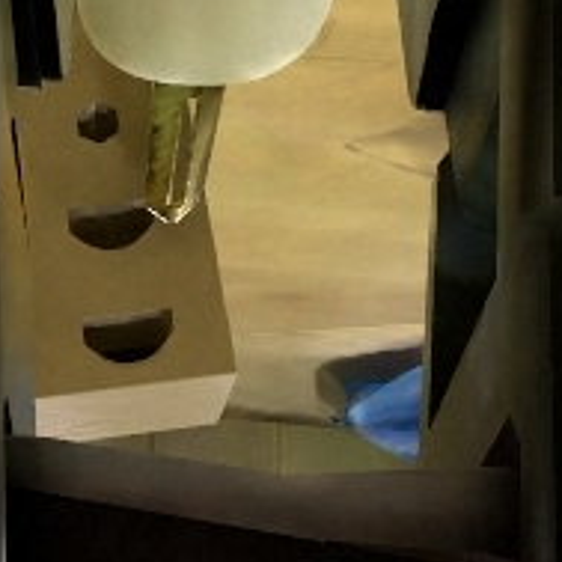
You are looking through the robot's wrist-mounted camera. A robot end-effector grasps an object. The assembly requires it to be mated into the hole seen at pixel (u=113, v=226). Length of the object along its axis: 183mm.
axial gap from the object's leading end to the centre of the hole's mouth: 1.4 mm

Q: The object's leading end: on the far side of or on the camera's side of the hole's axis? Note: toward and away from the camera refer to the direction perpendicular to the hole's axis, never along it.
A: far side

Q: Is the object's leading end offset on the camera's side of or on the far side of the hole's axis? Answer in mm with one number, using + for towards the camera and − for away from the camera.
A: -1.3

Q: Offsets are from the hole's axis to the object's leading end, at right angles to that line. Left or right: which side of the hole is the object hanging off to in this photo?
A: right

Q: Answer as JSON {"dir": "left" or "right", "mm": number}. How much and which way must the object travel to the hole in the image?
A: {"dir": "left", "mm": 10.3}

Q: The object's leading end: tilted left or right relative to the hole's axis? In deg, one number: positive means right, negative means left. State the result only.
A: 0
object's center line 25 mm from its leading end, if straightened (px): [180, 165]
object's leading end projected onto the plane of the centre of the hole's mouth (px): [172, 223]
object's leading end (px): [172, 220]
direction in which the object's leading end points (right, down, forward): [0.04, 0.39, 0.92]
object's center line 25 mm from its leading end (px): [180, 165]
